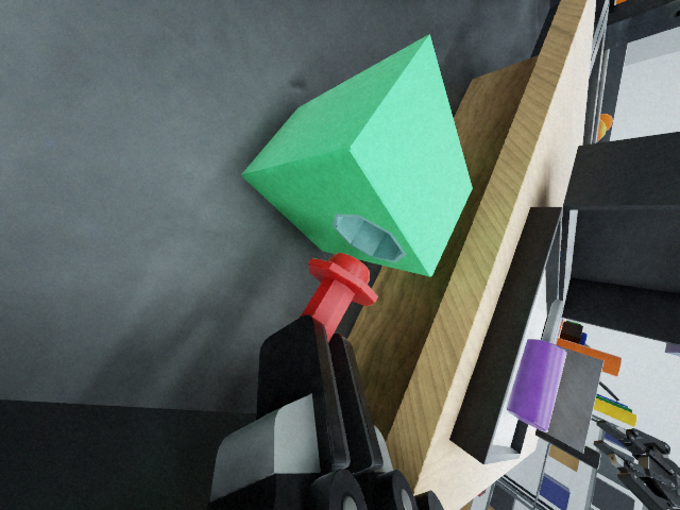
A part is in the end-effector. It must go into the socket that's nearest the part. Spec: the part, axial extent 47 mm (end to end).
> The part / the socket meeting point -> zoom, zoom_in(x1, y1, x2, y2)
zoom_in(280, 180, 440, 340)
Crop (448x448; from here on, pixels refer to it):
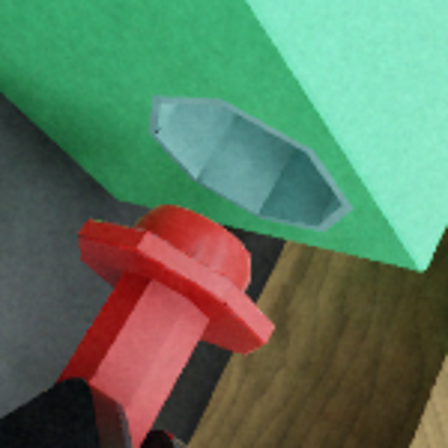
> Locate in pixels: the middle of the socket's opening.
[242, 167]
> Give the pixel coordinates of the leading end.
[201, 236]
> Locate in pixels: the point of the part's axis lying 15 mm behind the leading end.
[149, 326]
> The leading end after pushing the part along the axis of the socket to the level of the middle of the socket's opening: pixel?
[246, 161]
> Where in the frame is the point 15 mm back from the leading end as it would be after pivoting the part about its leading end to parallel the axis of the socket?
[148, 327]
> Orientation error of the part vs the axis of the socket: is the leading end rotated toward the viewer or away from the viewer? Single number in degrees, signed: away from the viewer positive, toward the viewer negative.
+3
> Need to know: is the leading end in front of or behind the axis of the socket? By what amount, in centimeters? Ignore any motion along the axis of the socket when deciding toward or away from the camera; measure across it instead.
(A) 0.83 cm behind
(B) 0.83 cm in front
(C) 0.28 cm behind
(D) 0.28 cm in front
D
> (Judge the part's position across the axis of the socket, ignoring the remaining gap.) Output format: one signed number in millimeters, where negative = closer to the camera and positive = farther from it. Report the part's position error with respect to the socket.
-2.8
